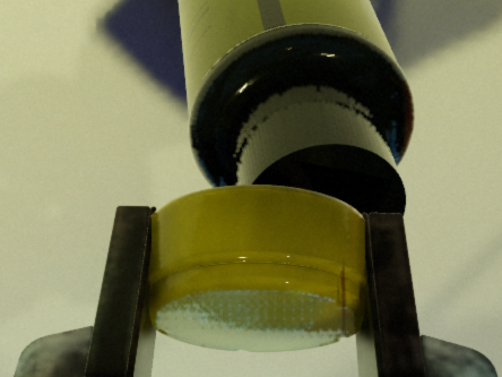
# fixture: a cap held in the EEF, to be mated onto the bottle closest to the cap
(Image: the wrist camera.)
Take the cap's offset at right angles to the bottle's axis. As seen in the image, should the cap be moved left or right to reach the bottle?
Right

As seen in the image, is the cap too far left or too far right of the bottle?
Too far left

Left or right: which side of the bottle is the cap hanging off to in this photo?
left

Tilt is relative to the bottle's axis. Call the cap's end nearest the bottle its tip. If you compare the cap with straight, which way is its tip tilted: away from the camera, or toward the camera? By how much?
Toward the camera, 24.8 degrees

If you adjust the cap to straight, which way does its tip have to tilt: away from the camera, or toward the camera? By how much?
Away from the camera, 24.8 degrees

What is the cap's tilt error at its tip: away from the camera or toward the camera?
The tip is off by 24.8° toward the camera.

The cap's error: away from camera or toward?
Toward the camera.

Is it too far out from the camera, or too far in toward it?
Too far in toward the camera, 8 mm.

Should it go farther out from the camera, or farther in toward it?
Farther out from the camera, 8 mm.

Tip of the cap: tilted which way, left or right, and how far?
10.6° to the right

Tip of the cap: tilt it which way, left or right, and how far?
10.6° to the left
